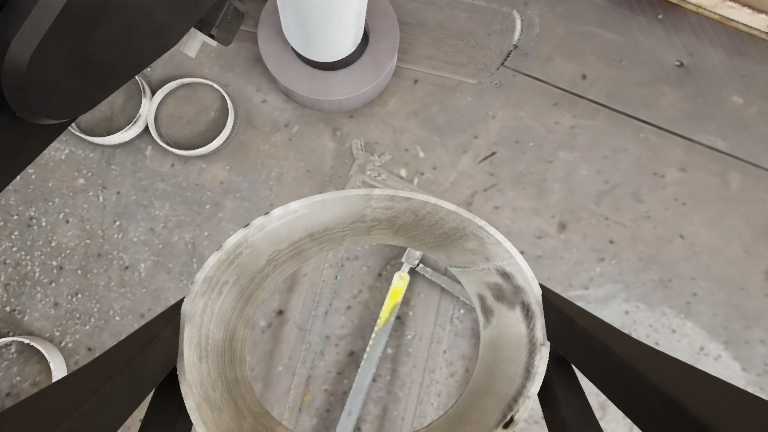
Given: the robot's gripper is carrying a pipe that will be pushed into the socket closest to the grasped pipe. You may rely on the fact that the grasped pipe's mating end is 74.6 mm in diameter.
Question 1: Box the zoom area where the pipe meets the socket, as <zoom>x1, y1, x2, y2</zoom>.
<zoom>270, 0, 420, 150</zoom>
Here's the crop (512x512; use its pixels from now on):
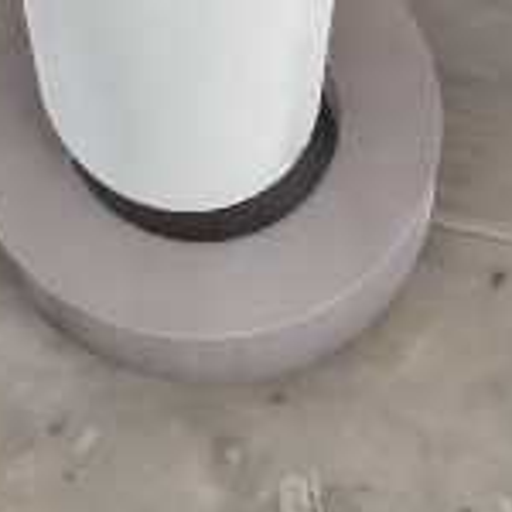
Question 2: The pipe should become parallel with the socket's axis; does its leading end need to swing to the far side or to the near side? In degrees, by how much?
Near side, 3°
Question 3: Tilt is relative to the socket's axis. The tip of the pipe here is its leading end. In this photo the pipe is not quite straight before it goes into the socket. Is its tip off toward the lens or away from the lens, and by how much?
Away from the lens, 3°
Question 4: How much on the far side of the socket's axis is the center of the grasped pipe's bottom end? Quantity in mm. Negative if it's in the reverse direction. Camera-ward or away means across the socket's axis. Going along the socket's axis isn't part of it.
5.2
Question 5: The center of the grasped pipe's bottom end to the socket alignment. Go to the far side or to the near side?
Near side
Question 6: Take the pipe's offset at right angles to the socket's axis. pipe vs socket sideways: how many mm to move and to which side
4.0 mm, right
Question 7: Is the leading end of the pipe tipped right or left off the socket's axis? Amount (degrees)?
Left, 3°
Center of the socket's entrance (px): (201, 112)
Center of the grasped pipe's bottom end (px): (181, 78)
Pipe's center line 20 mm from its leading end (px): (180, 34)
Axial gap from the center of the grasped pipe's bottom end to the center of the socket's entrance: 7.9 mm
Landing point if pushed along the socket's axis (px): (184, 95)
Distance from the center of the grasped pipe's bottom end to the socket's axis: 6.6 mm
